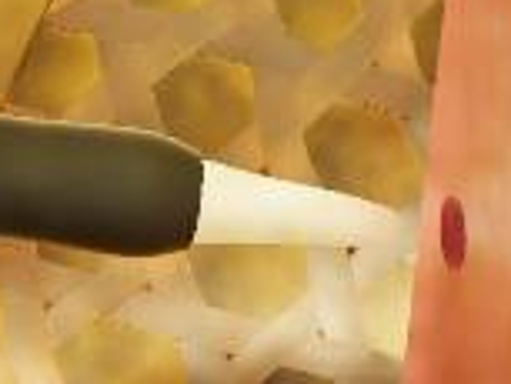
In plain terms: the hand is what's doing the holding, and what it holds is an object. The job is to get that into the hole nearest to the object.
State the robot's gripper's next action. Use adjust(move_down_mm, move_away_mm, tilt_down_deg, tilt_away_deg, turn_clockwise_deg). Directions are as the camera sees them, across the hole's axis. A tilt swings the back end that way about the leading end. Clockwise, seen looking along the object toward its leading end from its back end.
adjust(0.8, -2.0, 11, -6, 0)
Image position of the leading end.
(393, 227)
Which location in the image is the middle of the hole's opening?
(452, 233)
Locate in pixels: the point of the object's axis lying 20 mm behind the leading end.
(161, 197)
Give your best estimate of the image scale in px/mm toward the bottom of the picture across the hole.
11.9
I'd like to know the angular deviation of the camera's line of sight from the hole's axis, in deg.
71
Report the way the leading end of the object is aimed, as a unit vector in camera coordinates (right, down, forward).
[0.97, 0.12, 0.22]
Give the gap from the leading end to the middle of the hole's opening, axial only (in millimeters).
4.6
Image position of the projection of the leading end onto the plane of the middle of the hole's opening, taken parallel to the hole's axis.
(444, 224)
